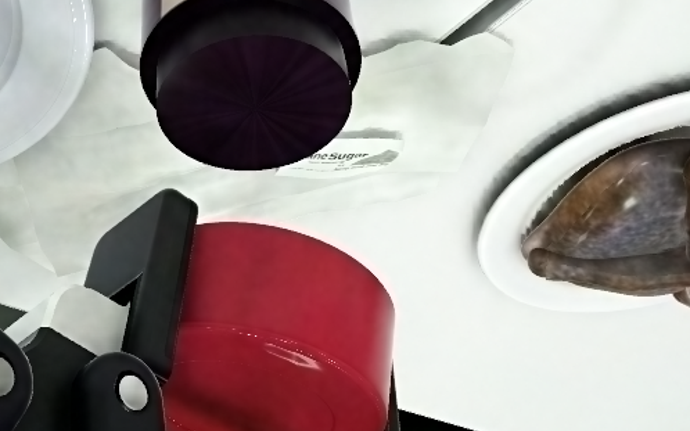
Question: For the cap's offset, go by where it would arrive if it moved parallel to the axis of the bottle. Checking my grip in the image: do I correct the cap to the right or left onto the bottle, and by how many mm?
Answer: Right, 1.9 mm
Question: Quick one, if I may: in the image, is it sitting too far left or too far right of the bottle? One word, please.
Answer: left
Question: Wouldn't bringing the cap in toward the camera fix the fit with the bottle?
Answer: Yes
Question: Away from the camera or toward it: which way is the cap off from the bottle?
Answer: away
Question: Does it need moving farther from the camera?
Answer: No.
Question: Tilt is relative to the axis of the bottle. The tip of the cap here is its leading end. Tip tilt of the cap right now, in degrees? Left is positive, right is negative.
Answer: -14°
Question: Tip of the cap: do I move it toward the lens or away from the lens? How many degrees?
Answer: Toward the lens, 3°
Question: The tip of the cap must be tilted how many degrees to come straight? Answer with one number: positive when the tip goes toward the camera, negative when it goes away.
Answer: +3°
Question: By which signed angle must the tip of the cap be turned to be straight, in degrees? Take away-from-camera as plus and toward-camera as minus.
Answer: -3°
